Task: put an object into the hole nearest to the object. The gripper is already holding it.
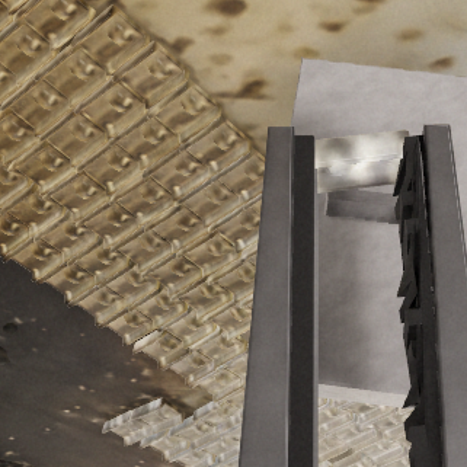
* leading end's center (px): (358, 176)
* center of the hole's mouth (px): (368, 205)
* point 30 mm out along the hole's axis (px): (372, 149)
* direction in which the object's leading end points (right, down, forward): [-0.02, 0.42, 0.91]
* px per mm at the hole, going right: 4.9
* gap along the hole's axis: 33 mm
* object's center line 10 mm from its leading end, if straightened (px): (359, 154)
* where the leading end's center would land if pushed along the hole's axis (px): (355, 235)
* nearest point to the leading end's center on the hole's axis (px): (373, 142)
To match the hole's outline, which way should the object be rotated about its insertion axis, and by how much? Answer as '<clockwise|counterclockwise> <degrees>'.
clockwise 14
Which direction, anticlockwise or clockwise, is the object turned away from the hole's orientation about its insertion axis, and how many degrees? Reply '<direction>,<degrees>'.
anticlockwise,14
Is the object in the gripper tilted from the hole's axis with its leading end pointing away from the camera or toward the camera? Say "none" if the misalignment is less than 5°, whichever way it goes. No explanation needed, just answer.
none
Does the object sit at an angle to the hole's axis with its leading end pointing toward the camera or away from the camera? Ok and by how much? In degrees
0°
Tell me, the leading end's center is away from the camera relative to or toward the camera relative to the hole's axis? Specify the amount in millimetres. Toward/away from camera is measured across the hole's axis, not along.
toward, 6 mm
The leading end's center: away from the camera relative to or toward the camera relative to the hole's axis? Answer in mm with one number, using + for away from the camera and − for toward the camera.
-6
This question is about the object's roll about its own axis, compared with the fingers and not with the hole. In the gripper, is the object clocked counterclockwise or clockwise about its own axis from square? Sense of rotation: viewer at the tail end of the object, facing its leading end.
counterclockwise
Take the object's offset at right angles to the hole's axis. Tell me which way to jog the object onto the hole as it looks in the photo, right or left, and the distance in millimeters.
Right, 2 millimeters
